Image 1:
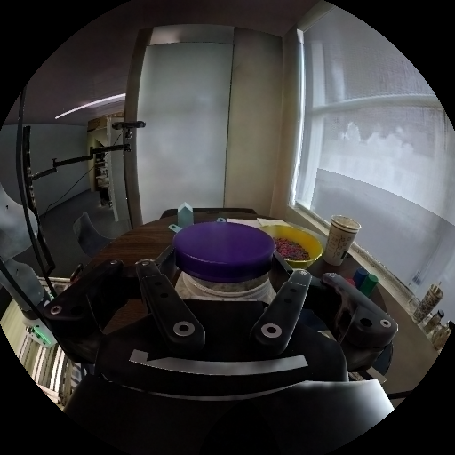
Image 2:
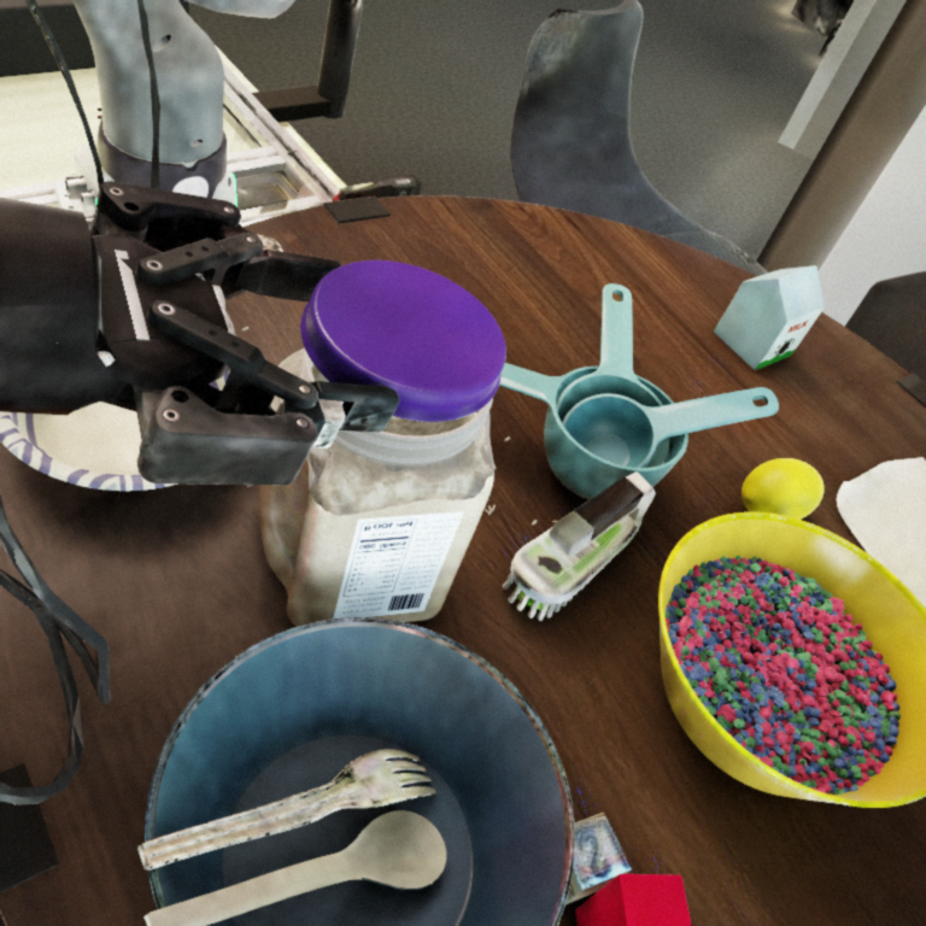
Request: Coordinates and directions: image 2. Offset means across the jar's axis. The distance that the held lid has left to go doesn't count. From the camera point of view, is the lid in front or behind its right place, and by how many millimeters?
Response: Behind, 5.5 mm
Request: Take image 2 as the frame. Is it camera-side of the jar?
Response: No.
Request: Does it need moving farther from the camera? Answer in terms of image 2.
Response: No.
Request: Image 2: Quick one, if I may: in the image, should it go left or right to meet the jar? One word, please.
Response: right
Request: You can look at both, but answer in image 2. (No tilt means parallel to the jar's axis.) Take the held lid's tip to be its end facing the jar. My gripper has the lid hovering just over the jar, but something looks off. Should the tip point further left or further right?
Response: Further right.
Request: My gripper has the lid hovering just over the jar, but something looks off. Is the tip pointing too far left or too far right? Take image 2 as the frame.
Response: Too far left.
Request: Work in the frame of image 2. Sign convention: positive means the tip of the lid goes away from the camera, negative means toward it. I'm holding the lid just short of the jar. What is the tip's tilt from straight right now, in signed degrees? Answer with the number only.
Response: -2.8
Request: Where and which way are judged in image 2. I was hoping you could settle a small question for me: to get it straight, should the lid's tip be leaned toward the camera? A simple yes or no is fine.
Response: No
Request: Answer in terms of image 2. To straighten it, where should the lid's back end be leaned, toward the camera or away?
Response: It should be leaned toward the camera.
